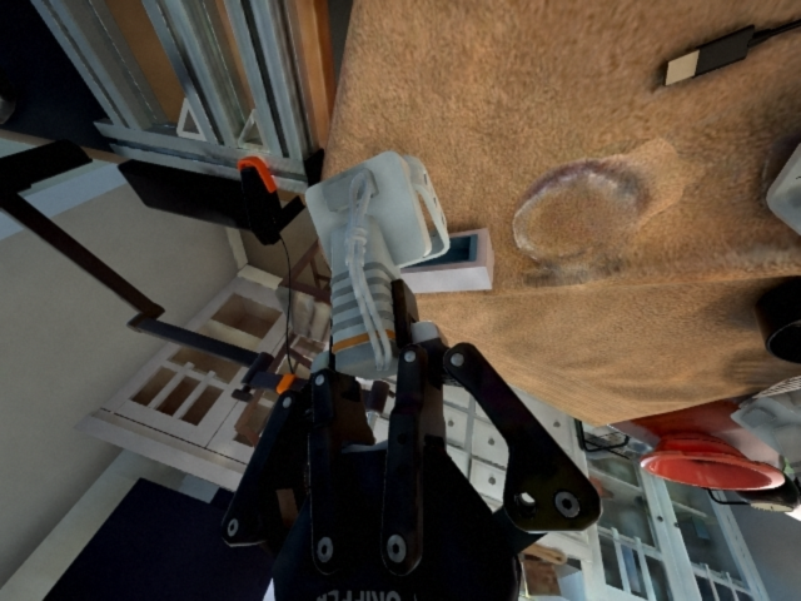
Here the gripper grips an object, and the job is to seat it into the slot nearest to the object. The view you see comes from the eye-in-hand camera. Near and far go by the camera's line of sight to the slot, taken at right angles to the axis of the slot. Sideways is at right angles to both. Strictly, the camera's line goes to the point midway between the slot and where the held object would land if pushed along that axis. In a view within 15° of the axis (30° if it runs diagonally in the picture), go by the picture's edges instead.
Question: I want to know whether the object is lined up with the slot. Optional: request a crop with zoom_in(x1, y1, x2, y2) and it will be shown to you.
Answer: zoom_in(190, 140, 510, 460)
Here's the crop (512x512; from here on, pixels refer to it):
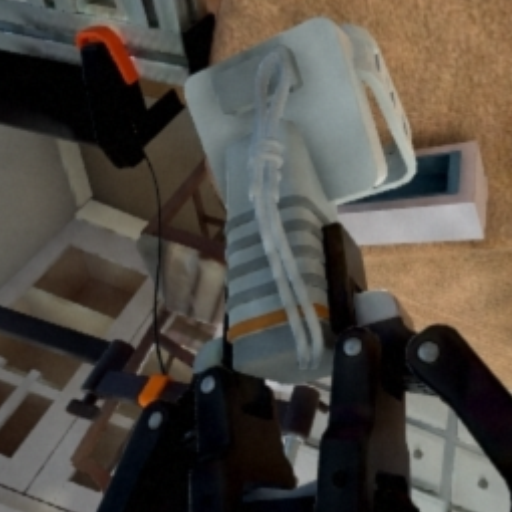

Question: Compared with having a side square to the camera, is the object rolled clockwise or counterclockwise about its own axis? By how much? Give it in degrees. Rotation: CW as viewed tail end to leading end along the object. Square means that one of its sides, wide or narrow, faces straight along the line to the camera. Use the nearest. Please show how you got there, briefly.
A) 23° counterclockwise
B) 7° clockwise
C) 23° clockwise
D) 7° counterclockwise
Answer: Across its leading end, its midline runs from (298, 198) to (405, 164)
Square to the camera, that would run from (303, 215) to (397, 147)
So it's rolled about 23° clockwise
Final answer: C

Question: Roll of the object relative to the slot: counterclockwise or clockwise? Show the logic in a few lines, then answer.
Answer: Across its leading end, its midline runs from (298, 198) to (405, 164)
Matched to the slot, that would run from (299, 187) to (405, 175)
So it's rolled about 13° counterclockwise
Final answer: counterclockwise

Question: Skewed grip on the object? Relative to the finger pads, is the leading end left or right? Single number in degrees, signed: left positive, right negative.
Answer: 0

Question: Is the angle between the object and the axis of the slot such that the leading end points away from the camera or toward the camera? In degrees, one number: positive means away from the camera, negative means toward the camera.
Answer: 5

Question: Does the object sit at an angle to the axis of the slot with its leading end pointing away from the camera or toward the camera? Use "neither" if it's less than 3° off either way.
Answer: away

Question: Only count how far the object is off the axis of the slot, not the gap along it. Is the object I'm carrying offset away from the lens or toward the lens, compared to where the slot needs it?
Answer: It's offset toward the lens.

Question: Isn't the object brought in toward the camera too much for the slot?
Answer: Yes

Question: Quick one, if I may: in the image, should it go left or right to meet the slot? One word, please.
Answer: right

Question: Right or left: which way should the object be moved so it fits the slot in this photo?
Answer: right
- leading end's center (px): (349, 181)
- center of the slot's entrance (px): (382, 180)
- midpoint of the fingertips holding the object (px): (294, 252)
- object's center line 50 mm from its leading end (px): (305, 119)
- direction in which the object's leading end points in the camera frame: [0.40, 0.39, 0.83]
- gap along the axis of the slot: 26.1 mm
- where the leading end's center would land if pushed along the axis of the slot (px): (366, 209)
